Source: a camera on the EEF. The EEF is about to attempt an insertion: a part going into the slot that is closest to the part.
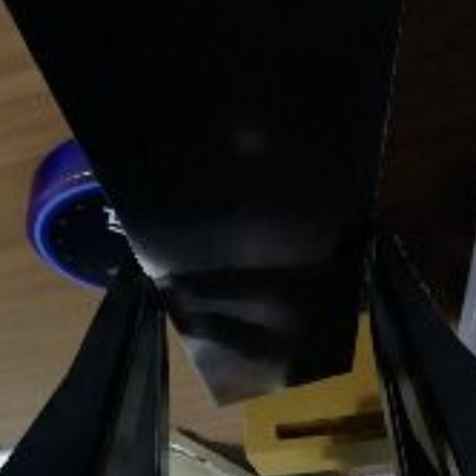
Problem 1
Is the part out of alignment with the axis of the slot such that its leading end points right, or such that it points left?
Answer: left
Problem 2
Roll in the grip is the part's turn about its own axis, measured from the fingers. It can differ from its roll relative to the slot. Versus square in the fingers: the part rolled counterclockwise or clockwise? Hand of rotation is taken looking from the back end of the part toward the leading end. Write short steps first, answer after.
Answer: Across its leading end, its midline runs from [214, 402] to [351, 366]
Square in the fingers, that would run from [213, 390] to [353, 377]
So it's rolled about 10° counterclockwise
Answer: counterclockwise
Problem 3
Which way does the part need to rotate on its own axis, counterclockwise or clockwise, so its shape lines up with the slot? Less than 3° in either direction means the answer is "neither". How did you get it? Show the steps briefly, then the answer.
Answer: Across its leading end, its midline runs from [214, 402] to [351, 366]
Matched to the slot, that would run from [213, 390] to [353, 377]
So it's rolled about 10° counterclockwise
Answer: clockwise
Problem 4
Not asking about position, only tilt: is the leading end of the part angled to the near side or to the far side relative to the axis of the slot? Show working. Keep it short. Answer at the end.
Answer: If it were straight, the part would be seen about 22° from end-on
It's seen about 17° from end-on
Its back end leans 22 - 17 = 5° to the near side, so its leading end points to the far side
Answer: far side
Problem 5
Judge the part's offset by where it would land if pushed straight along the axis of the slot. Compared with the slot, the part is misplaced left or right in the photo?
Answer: Left
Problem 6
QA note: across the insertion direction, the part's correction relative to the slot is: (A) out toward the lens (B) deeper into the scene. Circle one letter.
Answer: A
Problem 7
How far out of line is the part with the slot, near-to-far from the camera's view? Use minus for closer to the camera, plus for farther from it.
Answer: +10.8 mm
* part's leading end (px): [283, 384]
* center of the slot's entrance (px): [342, 424]
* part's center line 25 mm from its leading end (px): [279, 359]
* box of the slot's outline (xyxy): [275, 407, 411, 440]
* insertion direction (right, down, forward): [0.14, 0.57, 0.81]
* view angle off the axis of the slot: 17°
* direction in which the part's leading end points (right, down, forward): [0.04, 0.52, 0.85]
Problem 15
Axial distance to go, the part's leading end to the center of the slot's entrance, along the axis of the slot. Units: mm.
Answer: Unclear from this far: about 19 to 44 mm. A closer look would help.
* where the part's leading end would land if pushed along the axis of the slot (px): [293, 409]
